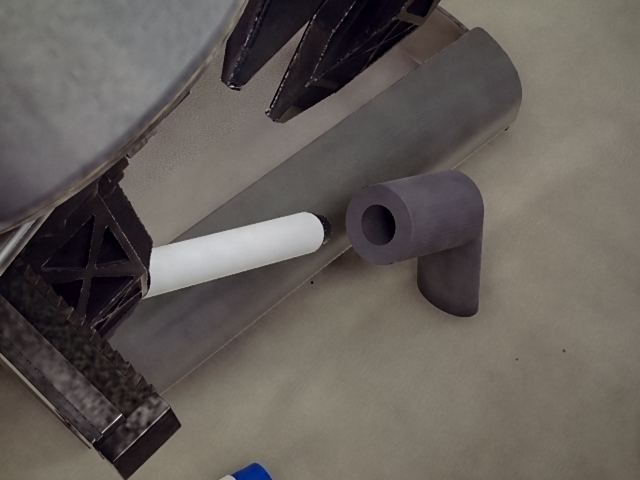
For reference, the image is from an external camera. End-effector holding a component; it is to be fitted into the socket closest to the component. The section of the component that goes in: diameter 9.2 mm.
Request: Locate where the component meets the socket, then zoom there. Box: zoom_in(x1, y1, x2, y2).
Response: zoom_in(210, 110, 430, 330)
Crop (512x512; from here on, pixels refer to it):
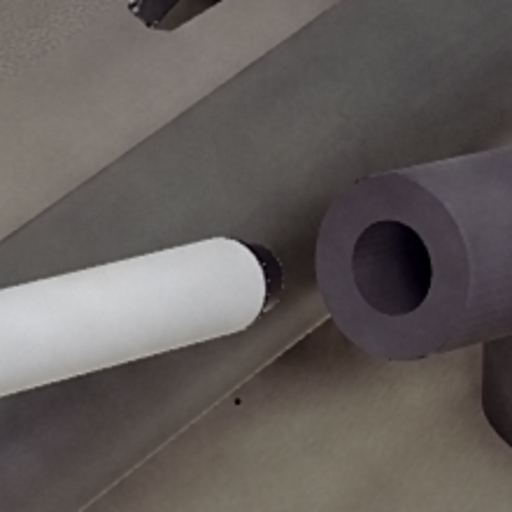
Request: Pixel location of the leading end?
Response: x=253, y=277
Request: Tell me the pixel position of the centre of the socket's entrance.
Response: x=391, y=268
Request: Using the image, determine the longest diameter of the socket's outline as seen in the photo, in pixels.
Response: 97 px
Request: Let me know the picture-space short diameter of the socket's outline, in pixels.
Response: 78 px
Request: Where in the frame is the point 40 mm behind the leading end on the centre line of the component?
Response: x=24, y=336
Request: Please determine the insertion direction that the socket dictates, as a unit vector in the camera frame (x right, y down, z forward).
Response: [0.59, -0.14, 0.80]
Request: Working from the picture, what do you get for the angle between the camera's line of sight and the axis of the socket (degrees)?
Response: 36 degrees
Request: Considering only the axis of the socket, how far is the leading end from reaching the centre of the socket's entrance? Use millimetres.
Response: 23.4 mm
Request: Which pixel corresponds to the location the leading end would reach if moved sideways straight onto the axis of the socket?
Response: x=255, y=300
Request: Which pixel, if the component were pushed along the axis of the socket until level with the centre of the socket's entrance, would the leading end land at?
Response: x=389, y=246
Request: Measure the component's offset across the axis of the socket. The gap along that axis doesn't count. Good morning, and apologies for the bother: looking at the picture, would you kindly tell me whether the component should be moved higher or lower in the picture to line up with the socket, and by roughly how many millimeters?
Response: Lower, by 2.2 mm
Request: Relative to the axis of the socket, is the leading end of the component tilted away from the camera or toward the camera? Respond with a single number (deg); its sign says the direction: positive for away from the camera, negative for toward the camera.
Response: 5
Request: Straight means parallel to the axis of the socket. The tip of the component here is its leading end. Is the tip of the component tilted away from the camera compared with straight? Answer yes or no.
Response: yes
